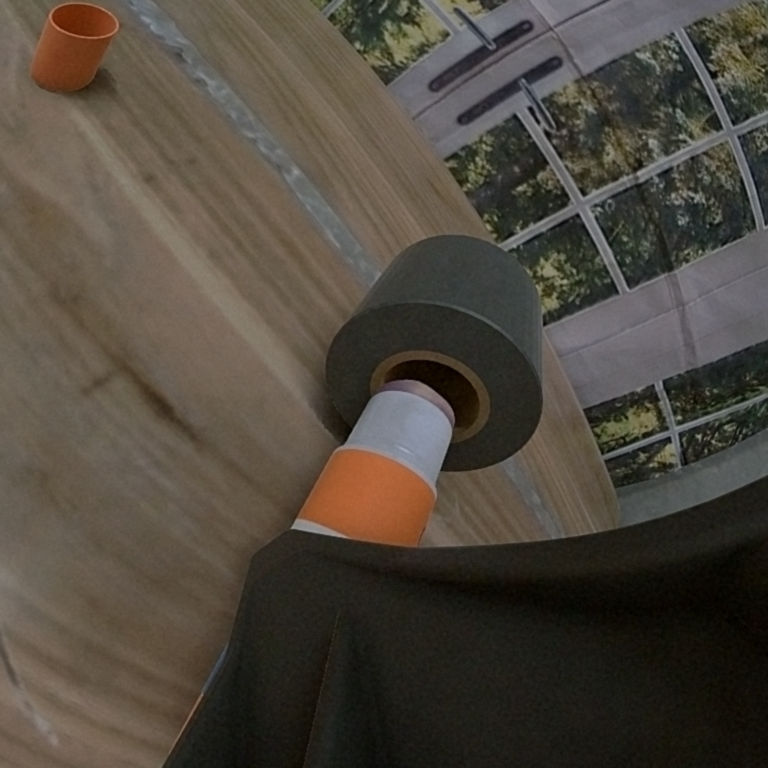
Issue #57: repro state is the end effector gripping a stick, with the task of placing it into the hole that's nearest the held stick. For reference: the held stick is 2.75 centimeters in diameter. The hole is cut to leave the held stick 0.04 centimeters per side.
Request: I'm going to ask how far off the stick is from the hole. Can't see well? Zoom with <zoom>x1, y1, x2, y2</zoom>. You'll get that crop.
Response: <zoom>270, 220, 570, 520</zoom>
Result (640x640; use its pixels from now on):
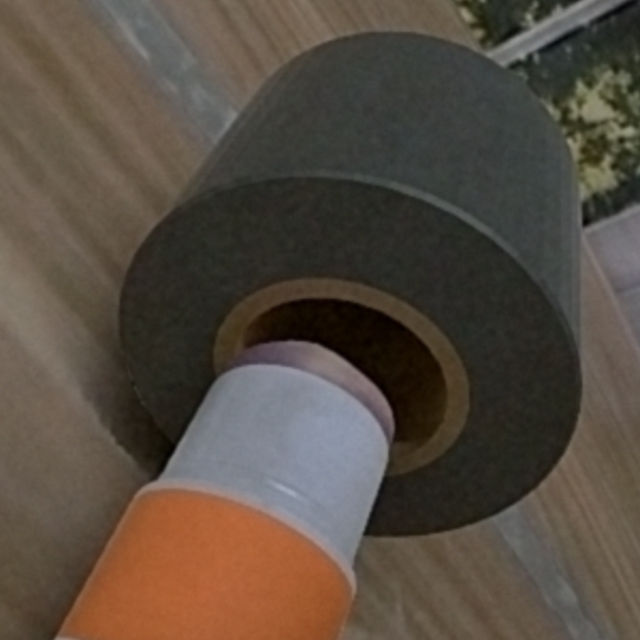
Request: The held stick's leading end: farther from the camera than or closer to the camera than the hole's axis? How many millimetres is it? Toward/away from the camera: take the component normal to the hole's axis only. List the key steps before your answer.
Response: Leading end at (311, 397), hole at (338, 387)
Gap along the axis ≈ 1.0 mm
Pushed straight in, it lands at (313, 392)
Its miss has a component of 13.7 px farther from the camera
Scale that way ≈ 5.49 px/mm
Offset = 13.7 / 5.49 = 2.5 mm
=> Farther, 2.5 mm
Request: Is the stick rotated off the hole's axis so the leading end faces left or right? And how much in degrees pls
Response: Right, 3°
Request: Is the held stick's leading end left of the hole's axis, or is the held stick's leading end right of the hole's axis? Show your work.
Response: Leading end at (311, 397), hole at (338, 387)
Gap along the axis ≈ 1.0 mm
Pushed straight in, it lands at (313, 392)
Its miss has a component of 21.8 px left
Scale that way ≈ 7.73 px/mm
Offset = 21.8 / 7.73 = 2.8 mm
=> Left
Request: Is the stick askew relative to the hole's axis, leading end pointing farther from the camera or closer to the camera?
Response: Closer
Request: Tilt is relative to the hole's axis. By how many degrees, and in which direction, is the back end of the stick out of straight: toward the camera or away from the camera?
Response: 7°, away from the camera
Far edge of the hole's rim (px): (312, 455)
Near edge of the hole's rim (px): (368, 306)
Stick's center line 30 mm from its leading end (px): (221, 595)
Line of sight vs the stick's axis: 53°
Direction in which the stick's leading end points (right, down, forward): [0.37, -0.70, 0.61]
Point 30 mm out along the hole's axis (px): (271, 576)
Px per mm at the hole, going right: 7.8
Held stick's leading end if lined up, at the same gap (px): (336, 392)
